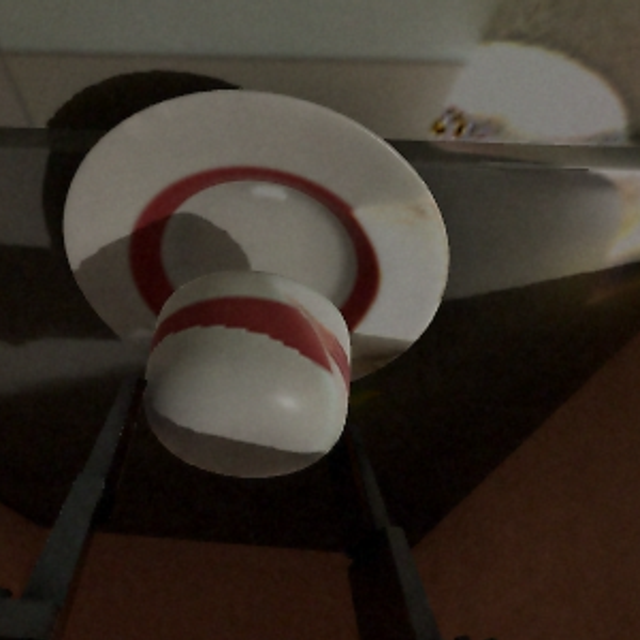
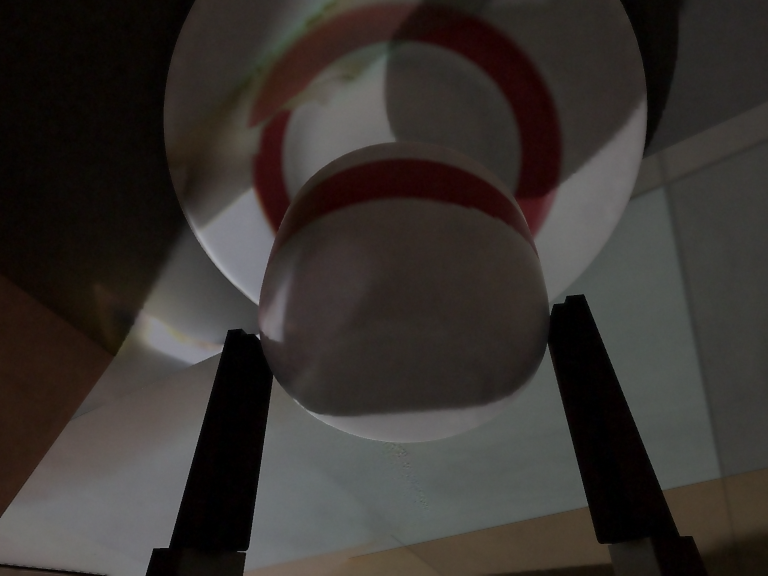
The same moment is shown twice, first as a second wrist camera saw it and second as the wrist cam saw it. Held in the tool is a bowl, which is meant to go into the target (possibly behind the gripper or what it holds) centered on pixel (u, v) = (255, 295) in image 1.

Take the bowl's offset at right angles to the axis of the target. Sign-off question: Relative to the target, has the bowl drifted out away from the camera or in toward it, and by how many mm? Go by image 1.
In toward the camera, 7.3 mm
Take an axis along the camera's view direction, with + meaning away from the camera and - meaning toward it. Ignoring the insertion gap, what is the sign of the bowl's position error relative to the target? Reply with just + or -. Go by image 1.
-
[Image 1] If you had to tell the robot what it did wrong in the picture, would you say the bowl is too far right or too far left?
I'd say it's too far right.
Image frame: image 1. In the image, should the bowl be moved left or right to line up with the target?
Left
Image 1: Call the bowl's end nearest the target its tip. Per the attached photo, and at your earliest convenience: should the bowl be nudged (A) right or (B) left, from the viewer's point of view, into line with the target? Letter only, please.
B
